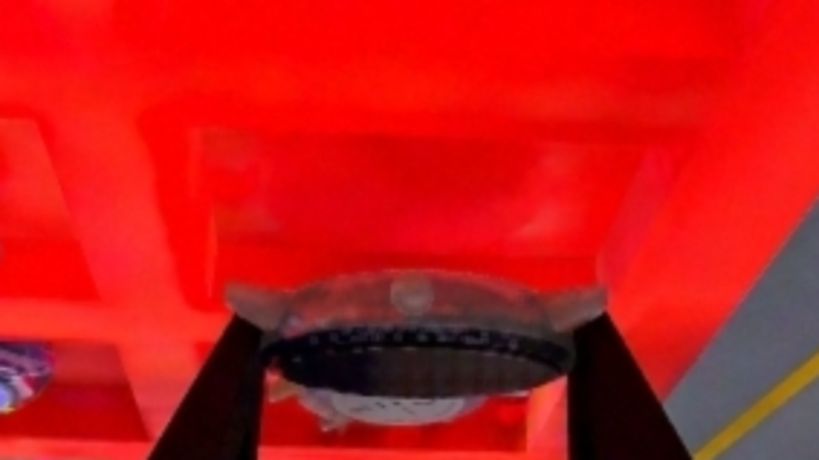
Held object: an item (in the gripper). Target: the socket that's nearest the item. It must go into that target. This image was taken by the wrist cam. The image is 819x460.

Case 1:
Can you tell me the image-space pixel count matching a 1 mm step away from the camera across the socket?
3.1
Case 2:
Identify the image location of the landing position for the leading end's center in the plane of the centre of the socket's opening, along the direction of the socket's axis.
[417, 214]
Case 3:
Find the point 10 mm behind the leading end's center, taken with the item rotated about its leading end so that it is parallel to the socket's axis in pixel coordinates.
[417, 364]
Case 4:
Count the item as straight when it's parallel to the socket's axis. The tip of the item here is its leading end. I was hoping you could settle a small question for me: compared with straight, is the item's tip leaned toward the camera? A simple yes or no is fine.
Yes
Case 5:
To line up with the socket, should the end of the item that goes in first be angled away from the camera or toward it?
away
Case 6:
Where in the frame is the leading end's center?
[417, 296]
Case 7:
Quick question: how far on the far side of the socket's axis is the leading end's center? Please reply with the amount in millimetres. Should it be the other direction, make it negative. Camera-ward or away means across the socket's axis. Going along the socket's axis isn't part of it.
-6
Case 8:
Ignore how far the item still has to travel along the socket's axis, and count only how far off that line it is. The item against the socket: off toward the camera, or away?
toward the camera
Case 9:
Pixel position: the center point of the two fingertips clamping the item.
[417, 332]
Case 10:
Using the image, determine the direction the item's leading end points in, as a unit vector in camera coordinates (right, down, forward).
[0.02, -0.92, 0.40]
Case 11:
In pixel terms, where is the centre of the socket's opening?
[420, 234]
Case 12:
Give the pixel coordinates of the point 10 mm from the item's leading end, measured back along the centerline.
[416, 368]
